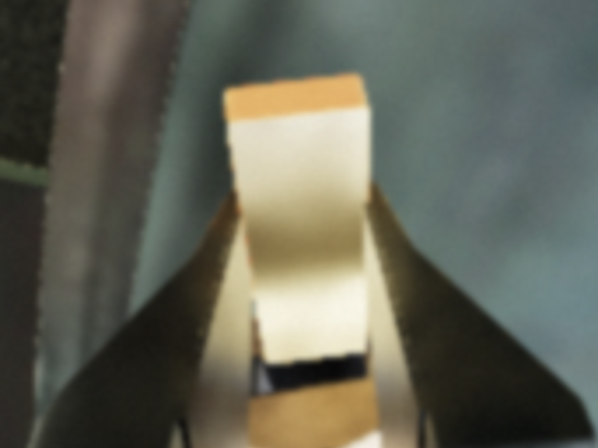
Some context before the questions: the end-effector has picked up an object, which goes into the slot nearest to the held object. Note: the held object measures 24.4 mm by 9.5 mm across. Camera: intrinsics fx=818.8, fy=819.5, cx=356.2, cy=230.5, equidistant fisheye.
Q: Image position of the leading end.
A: (314, 342)
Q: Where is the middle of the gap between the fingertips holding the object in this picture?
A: (310, 210)
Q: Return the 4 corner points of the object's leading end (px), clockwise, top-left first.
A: (262, 332), (360, 319), (367, 351), (265, 365)
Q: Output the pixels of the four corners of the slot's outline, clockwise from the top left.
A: (258, 357), (364, 340), (367, 376), (257, 394)
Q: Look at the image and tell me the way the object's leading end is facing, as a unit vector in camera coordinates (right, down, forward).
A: [0.00, 0.66, 0.75]
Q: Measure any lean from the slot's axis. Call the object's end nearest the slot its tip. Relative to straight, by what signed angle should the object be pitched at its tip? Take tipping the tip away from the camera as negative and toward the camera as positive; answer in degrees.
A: +12°
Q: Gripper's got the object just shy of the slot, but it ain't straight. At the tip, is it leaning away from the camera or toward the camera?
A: Away
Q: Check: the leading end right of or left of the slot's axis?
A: right
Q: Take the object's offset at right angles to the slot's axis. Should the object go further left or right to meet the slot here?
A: left
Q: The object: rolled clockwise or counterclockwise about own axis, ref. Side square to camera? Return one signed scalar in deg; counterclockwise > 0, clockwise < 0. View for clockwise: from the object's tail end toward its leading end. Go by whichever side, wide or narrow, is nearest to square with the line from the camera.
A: 3
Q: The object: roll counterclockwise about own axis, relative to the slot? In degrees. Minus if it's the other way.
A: 5
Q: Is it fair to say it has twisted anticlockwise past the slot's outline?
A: Yes
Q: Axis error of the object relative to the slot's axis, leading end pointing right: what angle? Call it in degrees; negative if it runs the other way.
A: -8
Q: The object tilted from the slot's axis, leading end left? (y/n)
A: yes
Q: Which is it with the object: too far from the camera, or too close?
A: Too far from the camera, 3.4 mm.
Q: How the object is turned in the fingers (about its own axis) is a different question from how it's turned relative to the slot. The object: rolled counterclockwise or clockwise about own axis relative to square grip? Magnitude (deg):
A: 6° counterclockwise
